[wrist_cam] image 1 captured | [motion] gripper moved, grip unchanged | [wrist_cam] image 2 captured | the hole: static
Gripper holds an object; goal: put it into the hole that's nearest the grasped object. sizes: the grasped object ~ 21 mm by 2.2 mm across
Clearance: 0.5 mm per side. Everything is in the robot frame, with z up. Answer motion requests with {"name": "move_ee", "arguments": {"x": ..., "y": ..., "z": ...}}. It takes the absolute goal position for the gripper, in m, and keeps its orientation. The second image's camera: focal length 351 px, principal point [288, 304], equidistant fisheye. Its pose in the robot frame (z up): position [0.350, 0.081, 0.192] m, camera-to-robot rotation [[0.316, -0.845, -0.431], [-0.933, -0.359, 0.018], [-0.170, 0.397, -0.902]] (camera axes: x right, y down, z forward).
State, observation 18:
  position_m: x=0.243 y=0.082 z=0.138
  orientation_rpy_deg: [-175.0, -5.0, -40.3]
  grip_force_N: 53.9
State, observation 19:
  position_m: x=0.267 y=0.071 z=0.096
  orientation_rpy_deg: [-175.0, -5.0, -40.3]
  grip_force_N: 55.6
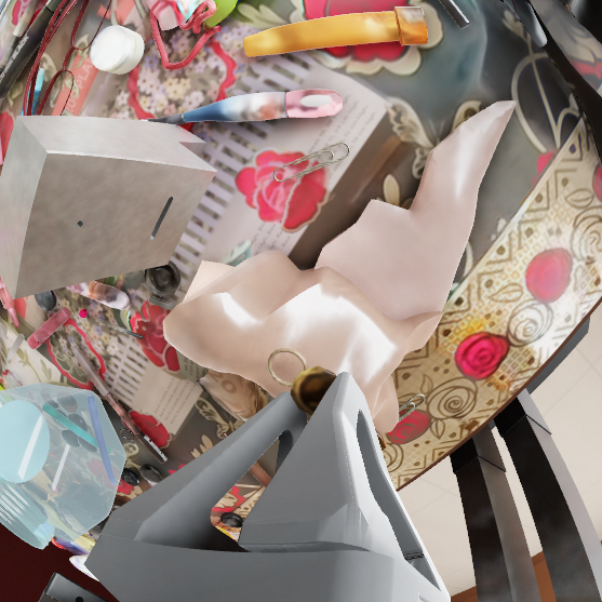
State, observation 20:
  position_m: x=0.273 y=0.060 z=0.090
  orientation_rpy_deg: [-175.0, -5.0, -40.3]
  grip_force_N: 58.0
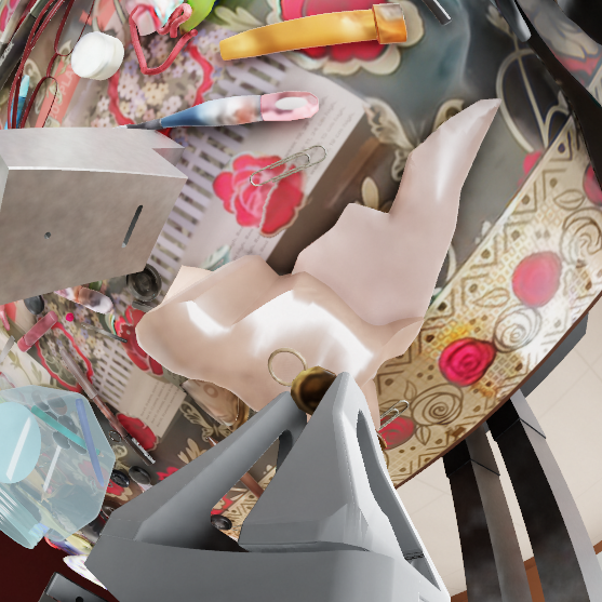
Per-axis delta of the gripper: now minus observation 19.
x=0.006 y=-0.011 z=-0.006

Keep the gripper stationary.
{"name": "move_ee", "arguments": {"x": 0.273, "y": 0.060, "z": 0.090}}
